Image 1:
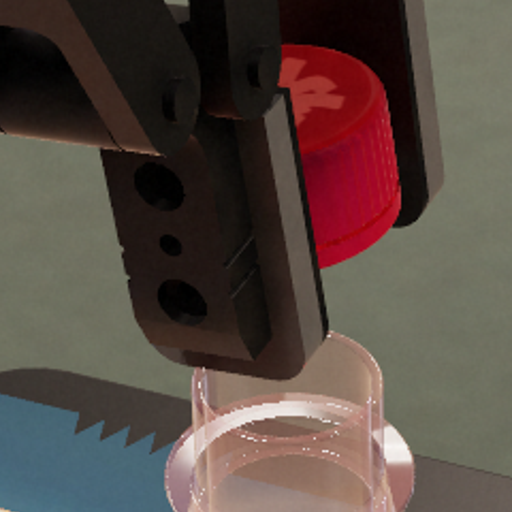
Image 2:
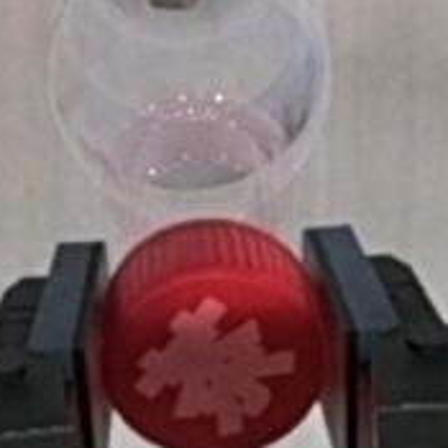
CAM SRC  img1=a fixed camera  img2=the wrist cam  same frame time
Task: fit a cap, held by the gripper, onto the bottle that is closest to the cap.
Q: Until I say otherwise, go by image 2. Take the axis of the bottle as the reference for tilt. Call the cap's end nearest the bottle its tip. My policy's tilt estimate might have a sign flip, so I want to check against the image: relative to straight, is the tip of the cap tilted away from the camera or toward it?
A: The tip is tilted away from the camera.
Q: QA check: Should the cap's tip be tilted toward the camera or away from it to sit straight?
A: The tip should be tilted 7° toward the camera.
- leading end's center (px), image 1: (283, 212)
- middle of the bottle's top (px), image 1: (287, 382)
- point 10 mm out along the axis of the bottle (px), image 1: (285, 320)
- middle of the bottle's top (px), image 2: (203, 223)
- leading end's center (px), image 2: (209, 315)
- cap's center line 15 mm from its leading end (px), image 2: (214, 367)
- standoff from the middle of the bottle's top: 26.9 mm
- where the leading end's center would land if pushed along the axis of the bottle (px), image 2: (202, 223)
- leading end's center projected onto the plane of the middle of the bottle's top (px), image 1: (287, 382)
